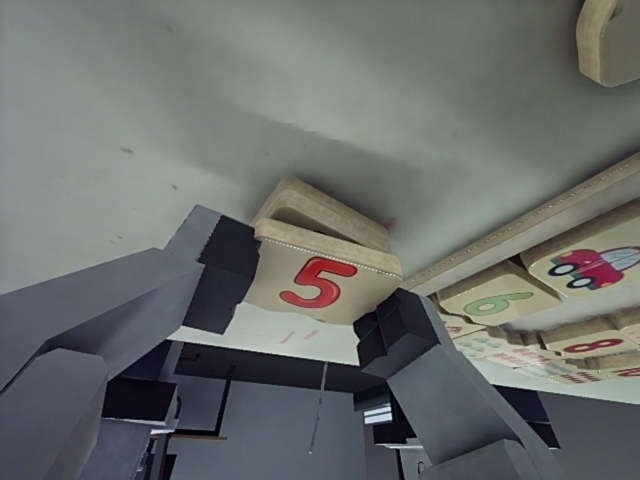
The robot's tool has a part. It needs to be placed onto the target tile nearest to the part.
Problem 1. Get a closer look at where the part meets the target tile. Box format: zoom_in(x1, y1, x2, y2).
zoom_in(180, 130, 470, 420)
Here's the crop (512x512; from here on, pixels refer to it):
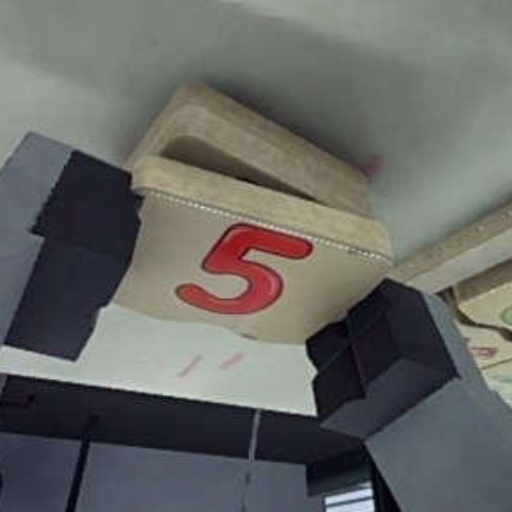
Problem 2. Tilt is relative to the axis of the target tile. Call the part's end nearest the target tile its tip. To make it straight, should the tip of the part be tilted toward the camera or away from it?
The tip should be tilted 5° toward the camera.
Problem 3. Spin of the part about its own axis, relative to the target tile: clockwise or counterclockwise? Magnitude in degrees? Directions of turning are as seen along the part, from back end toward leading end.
Counterclockwise, 16°
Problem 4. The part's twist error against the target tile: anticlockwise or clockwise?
The twist error is anticlockwise.
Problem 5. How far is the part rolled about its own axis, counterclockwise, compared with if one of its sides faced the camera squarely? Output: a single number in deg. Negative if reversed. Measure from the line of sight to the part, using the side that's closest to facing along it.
-17
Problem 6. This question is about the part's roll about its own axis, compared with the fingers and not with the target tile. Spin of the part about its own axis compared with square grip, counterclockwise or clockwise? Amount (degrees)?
Counterclockwise, 9°
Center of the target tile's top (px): x=236, y=235
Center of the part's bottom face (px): x=238, y=252
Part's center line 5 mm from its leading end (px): x=236, y=280
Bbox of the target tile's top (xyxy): [105, 137, 372, 294]
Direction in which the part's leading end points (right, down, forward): [0.05, -0.70, 0.71]
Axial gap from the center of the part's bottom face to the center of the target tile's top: 3.0 mm
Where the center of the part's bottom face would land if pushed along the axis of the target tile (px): x=239, y=235
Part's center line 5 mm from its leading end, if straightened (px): x=237, y=282
